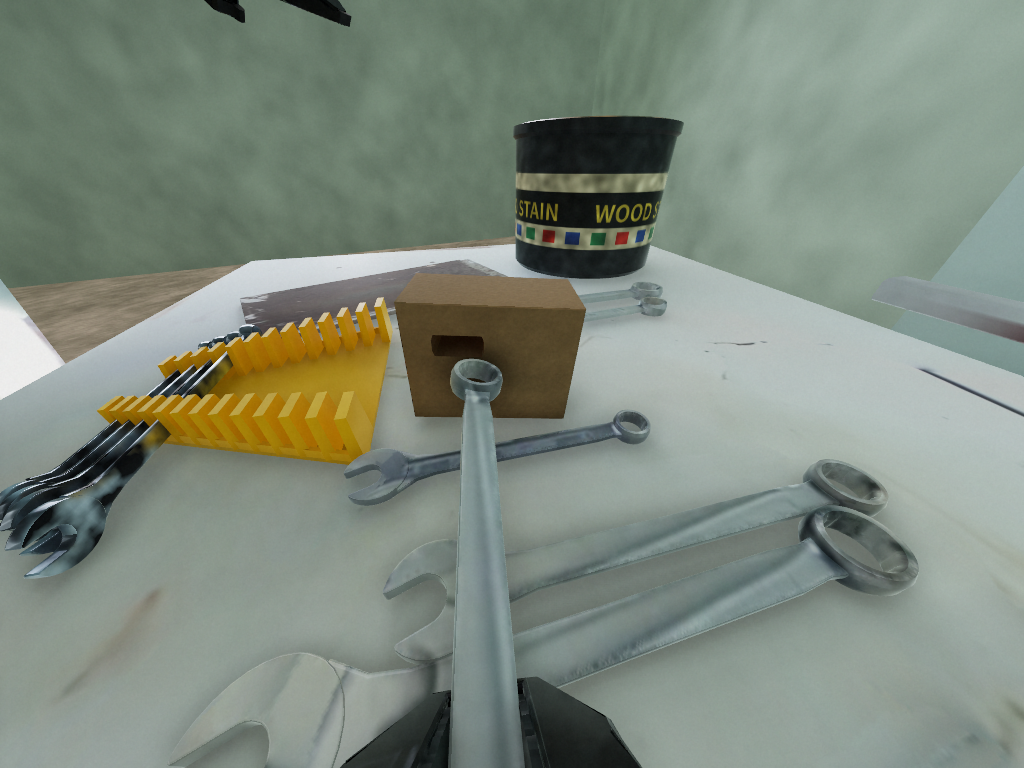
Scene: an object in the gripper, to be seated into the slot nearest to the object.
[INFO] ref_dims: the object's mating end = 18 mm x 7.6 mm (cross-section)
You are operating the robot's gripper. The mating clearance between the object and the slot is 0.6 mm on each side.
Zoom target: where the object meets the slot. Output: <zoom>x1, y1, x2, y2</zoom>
<zoom>370, 290, 570, 490</zoom>
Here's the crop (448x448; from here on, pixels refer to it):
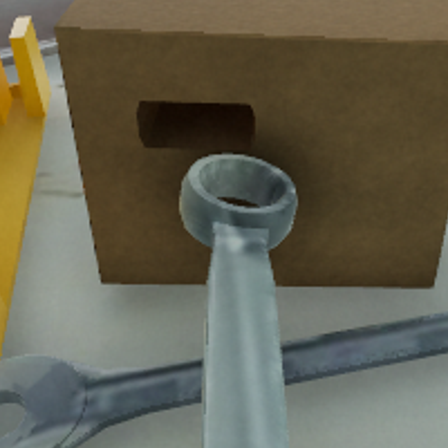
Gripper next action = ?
Tilt the object's rear end 4 degrees to the left and 2 degrees away from the viewer, pivoting on its leading end. Twist it 11 degrees anticlockwise, as seen from its rear end. Move the object 7.9 mm to the left and 5.5 mm toward the viewer. Then slide it straight in.
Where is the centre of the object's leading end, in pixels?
x=238, y=172
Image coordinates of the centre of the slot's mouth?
x=196, y=126
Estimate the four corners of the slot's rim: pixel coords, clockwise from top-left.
x=134, y=100, x=255, y=104, x=255, y=150, x=140, y=147
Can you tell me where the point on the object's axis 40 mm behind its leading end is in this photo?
x=241, y=347
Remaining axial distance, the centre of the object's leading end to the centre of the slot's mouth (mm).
3.0 mm
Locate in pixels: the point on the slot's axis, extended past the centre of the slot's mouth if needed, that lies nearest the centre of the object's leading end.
x=194, y=135
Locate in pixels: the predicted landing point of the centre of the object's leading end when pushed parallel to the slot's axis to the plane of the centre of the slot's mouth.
x=239, y=162
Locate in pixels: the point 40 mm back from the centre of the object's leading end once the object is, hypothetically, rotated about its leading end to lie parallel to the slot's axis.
x=218, y=353
